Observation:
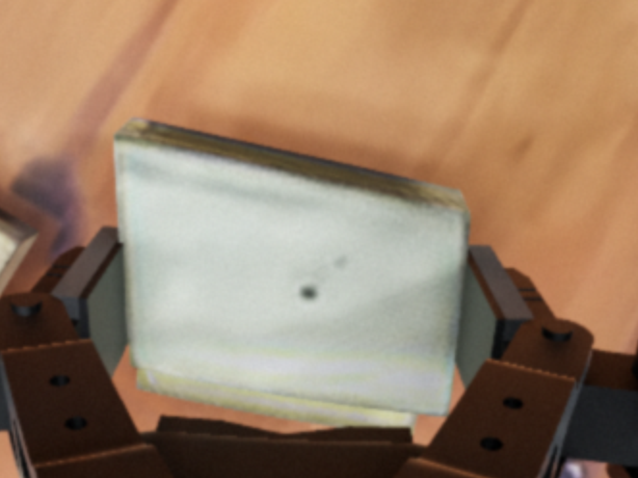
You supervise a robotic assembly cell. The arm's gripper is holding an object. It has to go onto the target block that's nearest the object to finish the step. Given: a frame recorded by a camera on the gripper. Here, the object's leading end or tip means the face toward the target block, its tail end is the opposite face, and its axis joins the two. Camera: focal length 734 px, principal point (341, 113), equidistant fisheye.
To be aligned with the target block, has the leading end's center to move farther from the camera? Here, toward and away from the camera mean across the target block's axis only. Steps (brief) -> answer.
Leading end at (293, 262), target block at (286, 339)
Gap along the axis ≈ 7.1 mm
Pushed straight on, it lands at (294, 254)
Its miss has a component of 85.4 px closer to the camera
Scale that way ≈ 4.31 px/mm
Offset = 85.4 / 4.31 = 19.8 mm
Answer: Yes
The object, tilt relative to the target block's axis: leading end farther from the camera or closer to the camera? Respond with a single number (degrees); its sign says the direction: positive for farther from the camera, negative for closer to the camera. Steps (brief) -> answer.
Leading end at (293, 262)
10 mm back along its center line: (292, 279)
If it were straight, that would be at (291, 273)
The difference has a component of 5.9 px farther from the camera
At about 4.91 px/mm, that's 5.9 / 4.91 = 1.2 mm
Its tail end leans asin(1.2 / 10) = 7° that way, so its leading end points closer to the camera
Answer: -7
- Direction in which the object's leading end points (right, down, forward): [-0.04, -0.15, 0.99]
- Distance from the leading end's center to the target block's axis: 19.9 mm
